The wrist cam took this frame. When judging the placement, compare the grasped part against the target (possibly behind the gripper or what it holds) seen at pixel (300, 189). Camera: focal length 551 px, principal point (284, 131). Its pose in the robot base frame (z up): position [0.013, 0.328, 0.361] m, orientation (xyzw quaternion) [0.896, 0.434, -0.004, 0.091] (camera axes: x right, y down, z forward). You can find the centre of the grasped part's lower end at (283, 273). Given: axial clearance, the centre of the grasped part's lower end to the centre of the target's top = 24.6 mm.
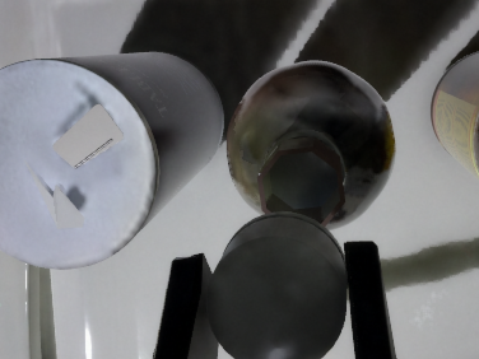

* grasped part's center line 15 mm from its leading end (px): (278, 298)
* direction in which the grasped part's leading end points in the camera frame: [0.08, -0.10, 0.99]
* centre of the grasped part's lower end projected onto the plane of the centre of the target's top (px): (291, 238)

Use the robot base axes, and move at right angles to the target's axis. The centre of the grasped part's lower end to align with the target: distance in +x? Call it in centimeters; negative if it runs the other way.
-0.95

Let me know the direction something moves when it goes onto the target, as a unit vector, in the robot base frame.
[0.00, 0.00, -1.00]

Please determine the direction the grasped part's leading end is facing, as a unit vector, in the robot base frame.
[0.04, -0.05, -1.00]

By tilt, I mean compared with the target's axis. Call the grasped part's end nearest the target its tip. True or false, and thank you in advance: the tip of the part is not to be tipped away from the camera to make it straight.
True

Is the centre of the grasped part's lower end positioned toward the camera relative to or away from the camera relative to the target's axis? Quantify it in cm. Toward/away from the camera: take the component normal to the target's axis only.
1.45 cm away

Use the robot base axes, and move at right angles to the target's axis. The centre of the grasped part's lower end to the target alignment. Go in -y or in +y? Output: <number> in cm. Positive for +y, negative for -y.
+1.10
